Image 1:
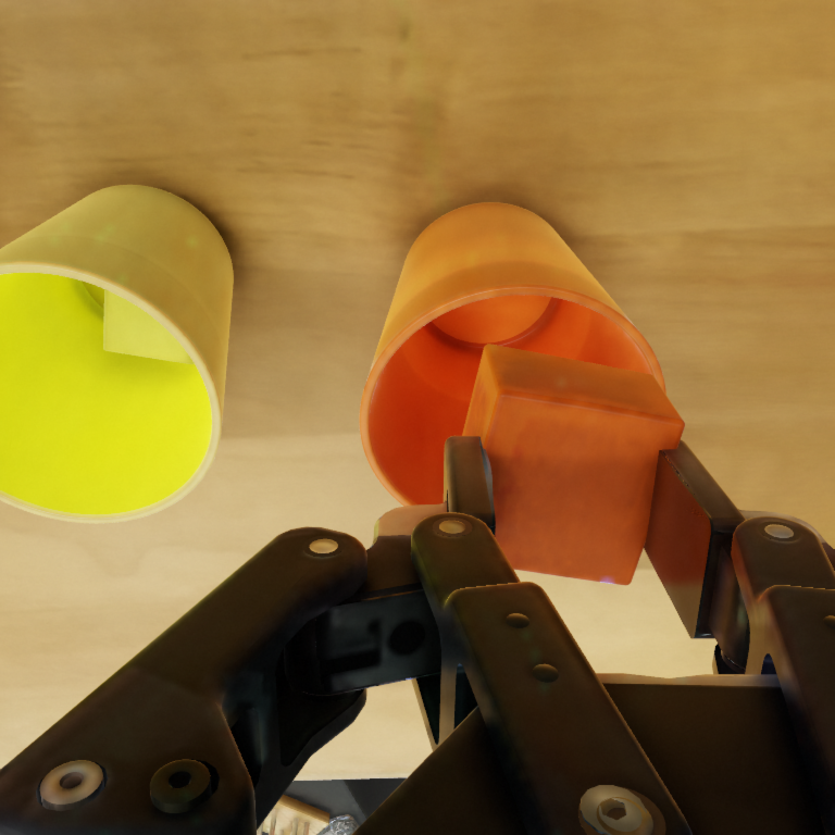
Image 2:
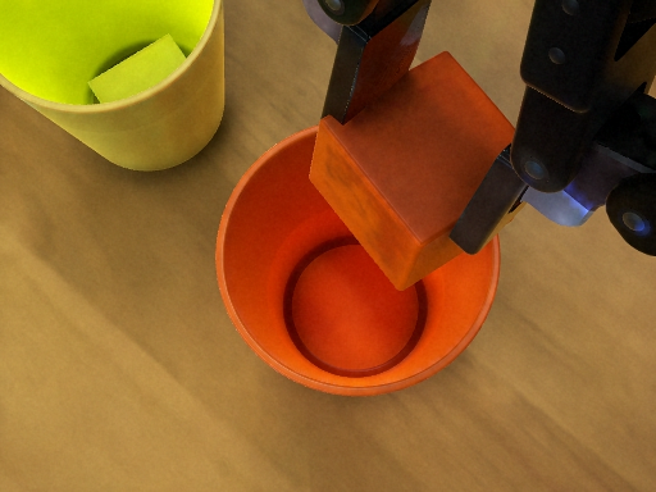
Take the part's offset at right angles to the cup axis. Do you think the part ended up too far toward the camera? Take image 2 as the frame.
No
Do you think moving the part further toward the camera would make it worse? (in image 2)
No
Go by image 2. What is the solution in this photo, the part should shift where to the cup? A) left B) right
A
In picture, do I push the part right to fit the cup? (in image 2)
No
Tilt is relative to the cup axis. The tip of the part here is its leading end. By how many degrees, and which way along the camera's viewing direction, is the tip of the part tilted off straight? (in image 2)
11° toward the camera
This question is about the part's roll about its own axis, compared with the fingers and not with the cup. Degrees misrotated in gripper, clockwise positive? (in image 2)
+10°
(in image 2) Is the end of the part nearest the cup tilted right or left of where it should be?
left
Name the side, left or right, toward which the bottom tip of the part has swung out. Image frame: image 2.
left
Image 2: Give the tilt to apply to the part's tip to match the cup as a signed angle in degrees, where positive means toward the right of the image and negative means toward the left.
+7°
